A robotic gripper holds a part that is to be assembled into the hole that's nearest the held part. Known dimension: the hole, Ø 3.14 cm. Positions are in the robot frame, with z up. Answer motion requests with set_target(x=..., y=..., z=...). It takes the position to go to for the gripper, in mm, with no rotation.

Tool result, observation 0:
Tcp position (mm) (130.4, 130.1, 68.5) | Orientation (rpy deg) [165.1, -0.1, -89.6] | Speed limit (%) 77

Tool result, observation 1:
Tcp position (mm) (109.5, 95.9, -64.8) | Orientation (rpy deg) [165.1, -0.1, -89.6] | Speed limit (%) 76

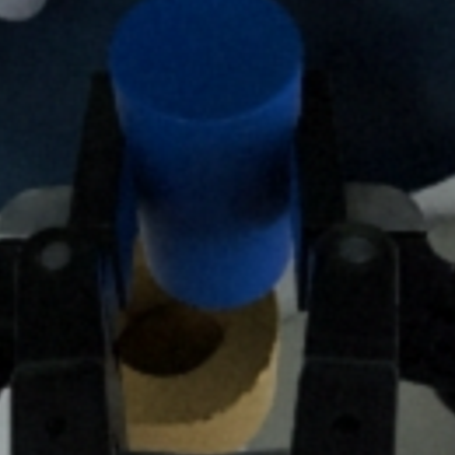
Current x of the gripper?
109.5 mm

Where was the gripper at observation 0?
(130.4, 130.1, 68.5)
